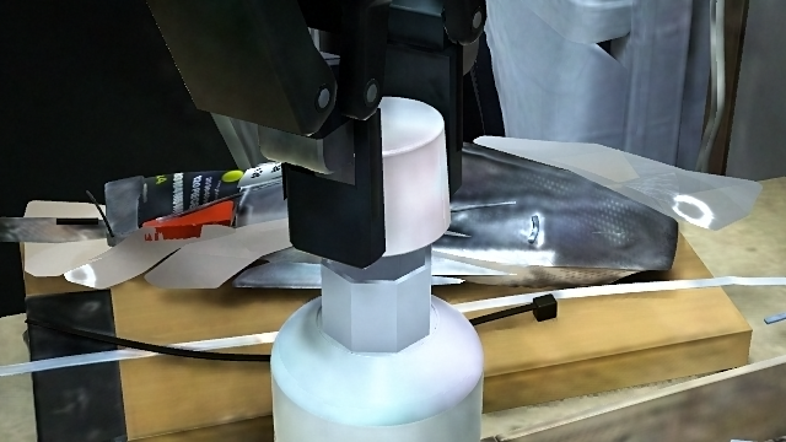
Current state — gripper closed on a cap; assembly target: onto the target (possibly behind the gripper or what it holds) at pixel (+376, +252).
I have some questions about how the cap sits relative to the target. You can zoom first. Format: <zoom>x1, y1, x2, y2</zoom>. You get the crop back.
<zoom>270, 130, 480, 340</zoom>
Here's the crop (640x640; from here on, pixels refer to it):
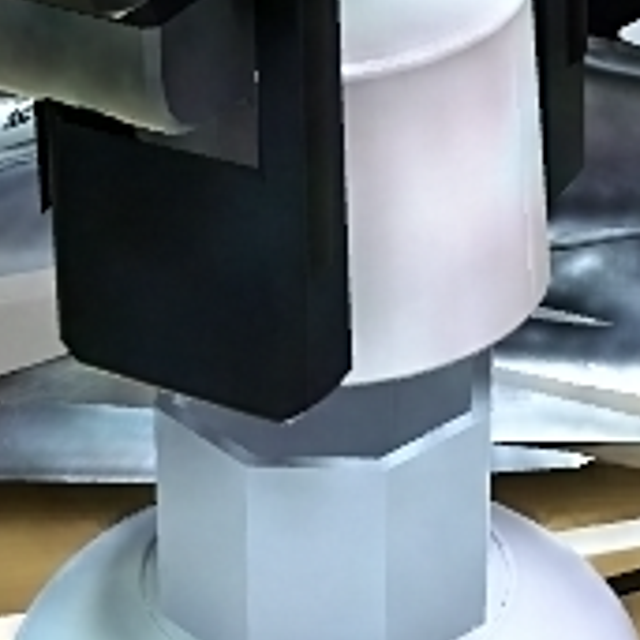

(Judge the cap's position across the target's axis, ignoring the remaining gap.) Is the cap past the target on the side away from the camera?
Yes

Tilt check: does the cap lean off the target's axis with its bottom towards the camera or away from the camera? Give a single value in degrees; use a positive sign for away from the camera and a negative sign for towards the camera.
-6

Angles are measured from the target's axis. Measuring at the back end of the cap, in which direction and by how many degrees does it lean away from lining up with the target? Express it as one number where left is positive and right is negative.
+4°

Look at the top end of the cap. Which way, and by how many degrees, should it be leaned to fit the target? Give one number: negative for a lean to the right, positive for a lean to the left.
-4°
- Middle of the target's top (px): [324, 372]
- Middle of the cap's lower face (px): [338, 287]
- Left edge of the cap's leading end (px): [126, 302]
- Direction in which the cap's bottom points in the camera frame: [0.08, 0.89, 0.46]
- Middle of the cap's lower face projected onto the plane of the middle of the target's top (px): [338, 335]
